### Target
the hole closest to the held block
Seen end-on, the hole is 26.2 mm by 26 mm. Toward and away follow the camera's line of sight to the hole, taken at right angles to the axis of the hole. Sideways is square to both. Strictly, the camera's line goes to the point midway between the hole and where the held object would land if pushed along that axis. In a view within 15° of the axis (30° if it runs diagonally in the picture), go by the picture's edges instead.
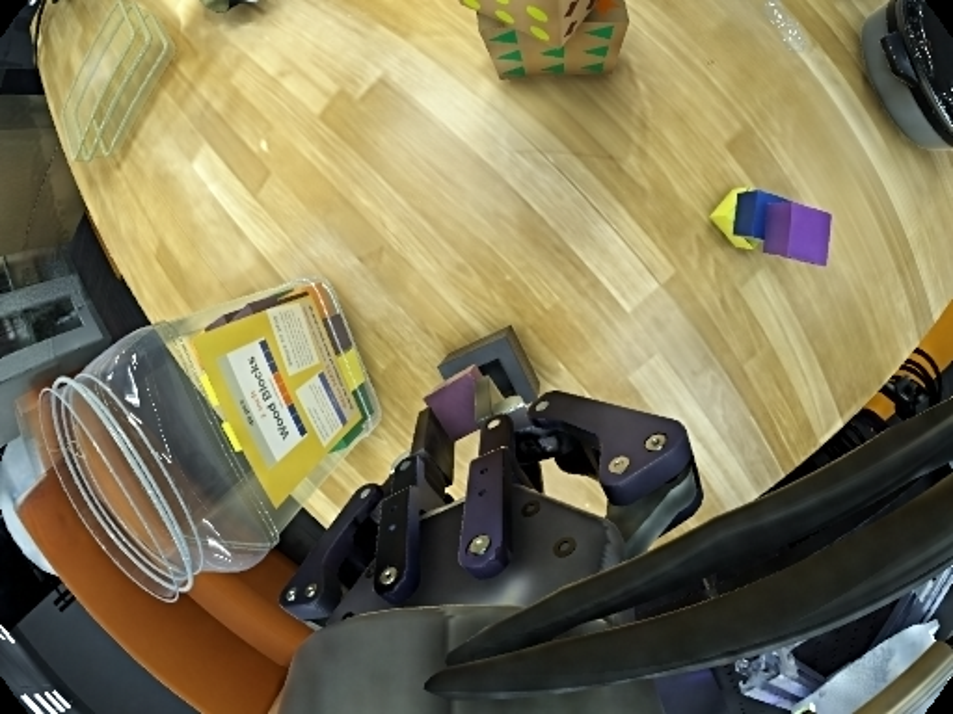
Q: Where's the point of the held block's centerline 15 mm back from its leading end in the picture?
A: (463, 403)

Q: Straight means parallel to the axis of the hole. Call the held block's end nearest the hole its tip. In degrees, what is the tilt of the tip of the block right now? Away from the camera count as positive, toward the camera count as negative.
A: +12°

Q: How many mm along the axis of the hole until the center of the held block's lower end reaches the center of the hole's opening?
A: Hard to tell from this far: roughly 27 to 52 mm. A closer look would help.

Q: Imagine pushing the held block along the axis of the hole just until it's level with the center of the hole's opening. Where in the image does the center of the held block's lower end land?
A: (478, 374)

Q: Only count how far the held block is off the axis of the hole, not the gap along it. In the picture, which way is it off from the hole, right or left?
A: left

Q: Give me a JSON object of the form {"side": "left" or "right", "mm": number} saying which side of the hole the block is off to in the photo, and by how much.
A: {"side": "left", "mm": 8.2}

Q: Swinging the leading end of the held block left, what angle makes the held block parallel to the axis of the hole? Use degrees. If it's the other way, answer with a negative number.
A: -1

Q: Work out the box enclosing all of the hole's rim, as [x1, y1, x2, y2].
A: [459, 357, 517, 411]

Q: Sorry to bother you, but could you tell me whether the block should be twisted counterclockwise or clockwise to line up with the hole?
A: Clockwise

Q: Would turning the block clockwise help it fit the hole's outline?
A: Yes.

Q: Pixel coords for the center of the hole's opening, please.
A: (488, 385)

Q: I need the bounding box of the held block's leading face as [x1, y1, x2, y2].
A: [433, 363, 500, 427]

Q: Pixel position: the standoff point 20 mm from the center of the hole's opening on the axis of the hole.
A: (482, 399)

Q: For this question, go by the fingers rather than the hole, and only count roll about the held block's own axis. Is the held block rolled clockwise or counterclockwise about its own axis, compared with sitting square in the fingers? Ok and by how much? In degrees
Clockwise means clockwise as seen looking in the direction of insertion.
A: 0°

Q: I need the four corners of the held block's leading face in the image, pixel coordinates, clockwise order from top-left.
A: (433, 387), (475, 363), (500, 405), (458, 427)

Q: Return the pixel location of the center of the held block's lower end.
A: (466, 396)
